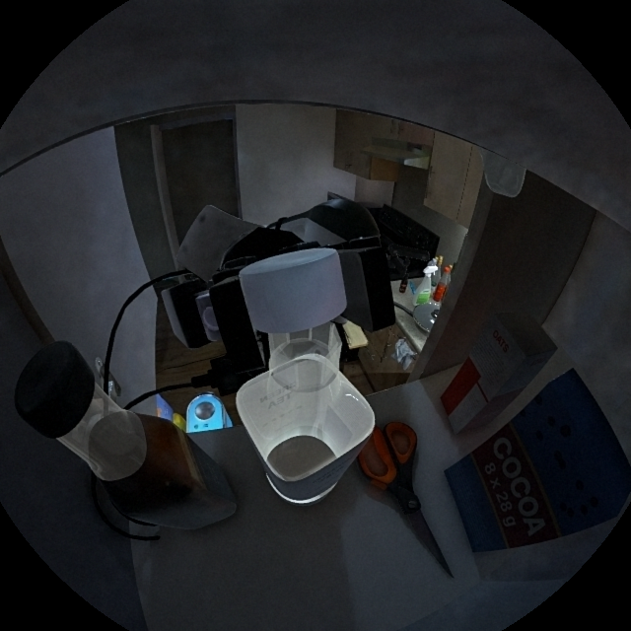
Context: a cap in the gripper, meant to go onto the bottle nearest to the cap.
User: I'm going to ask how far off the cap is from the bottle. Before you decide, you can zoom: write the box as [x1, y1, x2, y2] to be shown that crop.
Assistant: [170, 230, 370, 430]
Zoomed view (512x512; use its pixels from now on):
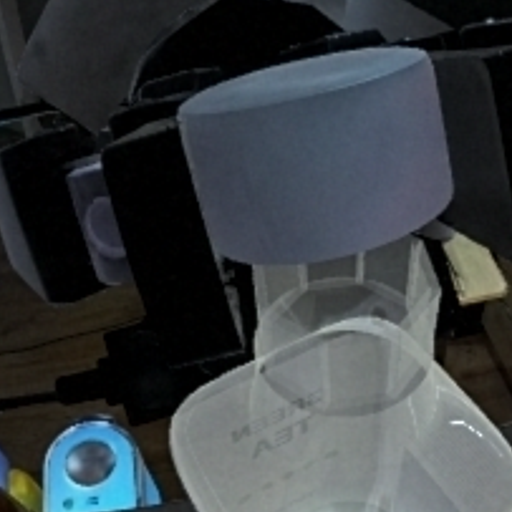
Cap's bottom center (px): (331, 208)

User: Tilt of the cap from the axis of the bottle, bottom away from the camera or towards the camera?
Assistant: Towards

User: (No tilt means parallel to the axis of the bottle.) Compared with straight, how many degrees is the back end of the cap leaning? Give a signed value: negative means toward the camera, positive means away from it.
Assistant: +19°

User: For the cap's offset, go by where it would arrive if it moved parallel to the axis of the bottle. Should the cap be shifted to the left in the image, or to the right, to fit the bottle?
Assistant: It should be shifted to the right.
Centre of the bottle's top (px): (344, 274)

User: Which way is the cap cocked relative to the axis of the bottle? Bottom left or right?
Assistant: Right

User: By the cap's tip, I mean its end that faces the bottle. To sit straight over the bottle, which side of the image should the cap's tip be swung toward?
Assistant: Left
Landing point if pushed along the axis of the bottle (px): (332, 261)
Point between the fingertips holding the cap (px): (365, 211)

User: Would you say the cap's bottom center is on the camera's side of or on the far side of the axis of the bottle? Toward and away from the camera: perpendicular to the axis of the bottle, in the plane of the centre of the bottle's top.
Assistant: Far side

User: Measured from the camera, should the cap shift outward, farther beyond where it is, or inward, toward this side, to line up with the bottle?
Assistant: Inward
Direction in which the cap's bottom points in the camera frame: [0.19, 0.91, 0.37]
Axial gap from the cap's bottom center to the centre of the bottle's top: 9 mm
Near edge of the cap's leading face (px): (319, 262)
